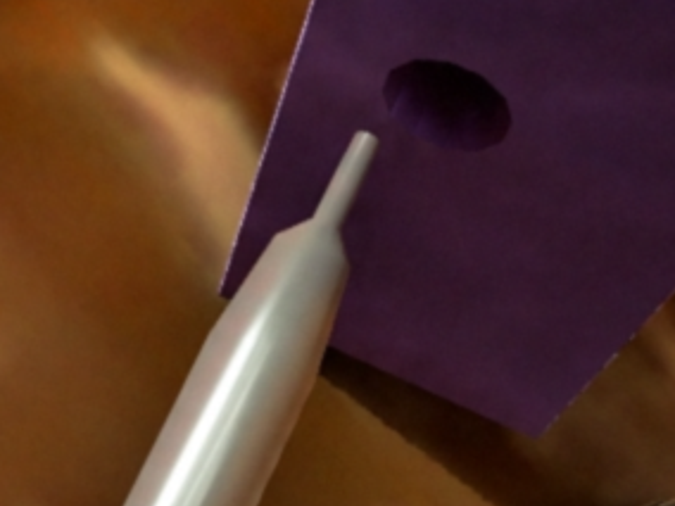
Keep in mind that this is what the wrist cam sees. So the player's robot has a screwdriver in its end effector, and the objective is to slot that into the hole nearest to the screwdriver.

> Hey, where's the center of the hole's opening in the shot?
(446, 106)
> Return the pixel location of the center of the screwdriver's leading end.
(367, 139)
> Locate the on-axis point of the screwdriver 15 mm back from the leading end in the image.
(260, 362)
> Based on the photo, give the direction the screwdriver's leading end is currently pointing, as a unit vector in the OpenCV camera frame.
[0.44, -0.86, 0.25]
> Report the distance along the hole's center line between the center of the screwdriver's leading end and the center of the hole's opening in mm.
2 mm
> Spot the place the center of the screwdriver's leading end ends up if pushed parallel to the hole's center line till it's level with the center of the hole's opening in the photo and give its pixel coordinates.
(381, 110)
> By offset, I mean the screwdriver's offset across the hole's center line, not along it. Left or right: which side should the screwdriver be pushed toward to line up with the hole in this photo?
right
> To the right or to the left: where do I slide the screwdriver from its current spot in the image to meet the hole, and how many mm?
To the right, 3 mm
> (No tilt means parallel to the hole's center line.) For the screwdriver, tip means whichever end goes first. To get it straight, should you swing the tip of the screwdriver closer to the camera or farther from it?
farther
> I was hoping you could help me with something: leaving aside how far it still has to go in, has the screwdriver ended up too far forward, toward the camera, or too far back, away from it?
back
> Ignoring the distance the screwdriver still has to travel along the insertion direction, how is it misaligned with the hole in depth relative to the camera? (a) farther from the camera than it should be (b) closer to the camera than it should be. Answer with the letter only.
a
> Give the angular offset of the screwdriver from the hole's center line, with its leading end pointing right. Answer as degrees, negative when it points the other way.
1
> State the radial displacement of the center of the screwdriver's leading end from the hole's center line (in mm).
4
